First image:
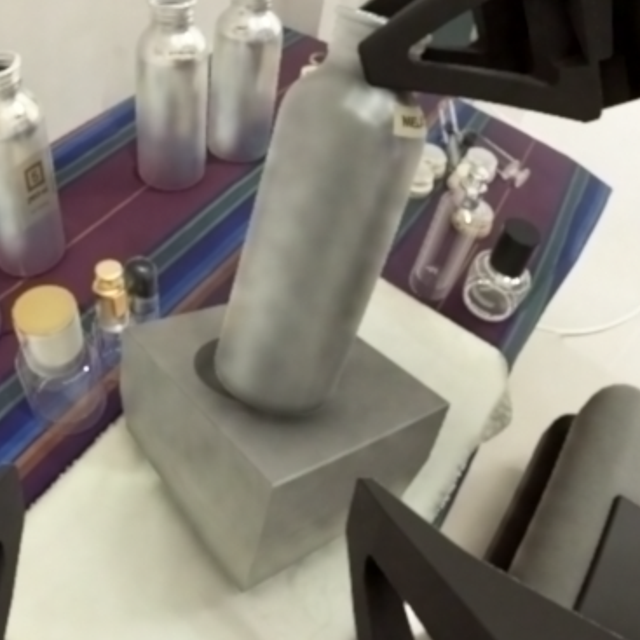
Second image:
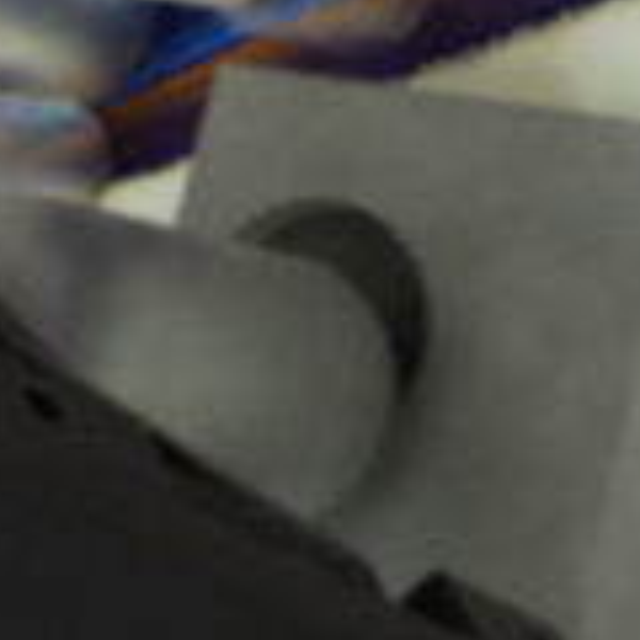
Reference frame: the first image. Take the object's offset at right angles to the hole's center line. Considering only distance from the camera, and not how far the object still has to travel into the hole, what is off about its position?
It is too close to the camera
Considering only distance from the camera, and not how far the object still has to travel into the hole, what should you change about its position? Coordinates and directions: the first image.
Move it farther from the camera
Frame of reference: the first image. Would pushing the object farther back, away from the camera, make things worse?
No
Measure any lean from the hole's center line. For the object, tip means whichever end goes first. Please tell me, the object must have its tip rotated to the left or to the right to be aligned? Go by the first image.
To the right.
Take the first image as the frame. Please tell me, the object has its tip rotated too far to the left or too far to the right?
Too far to the left.
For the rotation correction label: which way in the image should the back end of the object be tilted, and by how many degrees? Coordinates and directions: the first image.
Left, 6°
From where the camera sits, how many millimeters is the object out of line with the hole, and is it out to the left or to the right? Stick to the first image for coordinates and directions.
9.4 mm, to the right
